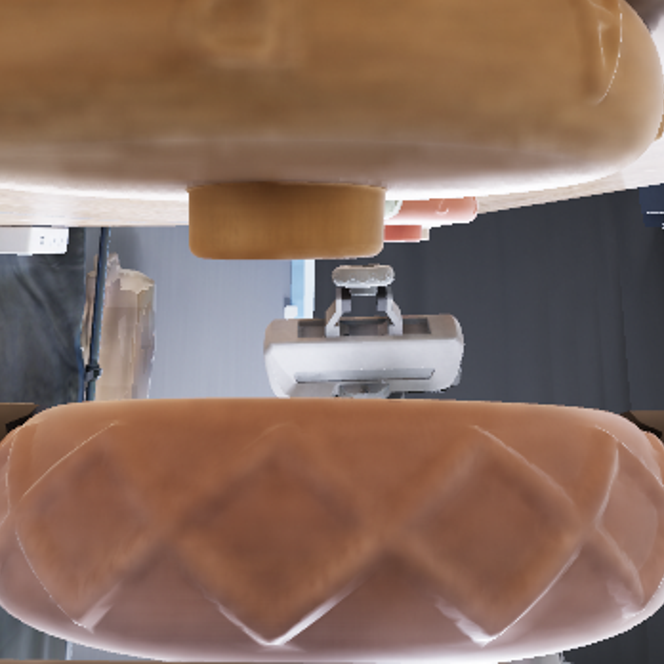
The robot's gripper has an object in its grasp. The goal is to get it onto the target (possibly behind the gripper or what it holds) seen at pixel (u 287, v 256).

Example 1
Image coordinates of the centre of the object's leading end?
(335, 413)

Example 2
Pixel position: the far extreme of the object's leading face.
(326, 421)

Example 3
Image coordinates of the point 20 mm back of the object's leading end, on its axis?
(331, 613)

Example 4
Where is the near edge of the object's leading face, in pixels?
(357, 394)

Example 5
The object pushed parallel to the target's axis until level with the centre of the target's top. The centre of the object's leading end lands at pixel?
(335, 256)

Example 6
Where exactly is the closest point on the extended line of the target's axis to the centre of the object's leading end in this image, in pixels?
(285, 413)

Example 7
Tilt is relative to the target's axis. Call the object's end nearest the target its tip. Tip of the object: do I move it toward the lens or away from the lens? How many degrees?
Toward the lens, 17°

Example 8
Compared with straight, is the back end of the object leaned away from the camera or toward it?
Toward the camera

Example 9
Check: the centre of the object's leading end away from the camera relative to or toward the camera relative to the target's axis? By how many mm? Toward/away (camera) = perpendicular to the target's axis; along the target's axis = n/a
Can't tell exactly from this view: probably between 17.0 mm toward and 4.0 mm away. I'd look again from closer, or from another side.

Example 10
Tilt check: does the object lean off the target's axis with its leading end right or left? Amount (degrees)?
right, 2°
